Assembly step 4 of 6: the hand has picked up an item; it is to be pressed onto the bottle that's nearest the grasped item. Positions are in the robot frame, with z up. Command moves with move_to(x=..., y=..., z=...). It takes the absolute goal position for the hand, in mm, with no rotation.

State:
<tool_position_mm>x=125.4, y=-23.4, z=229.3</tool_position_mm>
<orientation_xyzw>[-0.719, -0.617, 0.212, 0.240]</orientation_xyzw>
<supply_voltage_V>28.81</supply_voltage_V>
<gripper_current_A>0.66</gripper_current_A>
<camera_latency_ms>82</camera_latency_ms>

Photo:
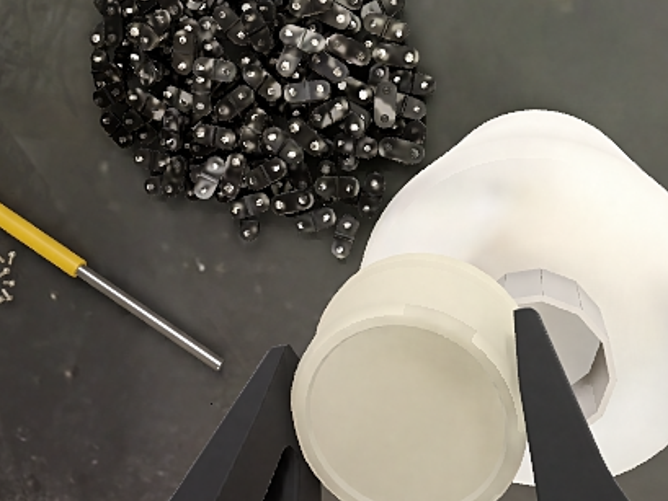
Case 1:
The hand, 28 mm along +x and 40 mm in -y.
move_to(x=153.4, y=-63.4, z=229.3)

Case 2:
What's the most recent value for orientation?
[-0.719, -0.617, 0.212, 0.240]
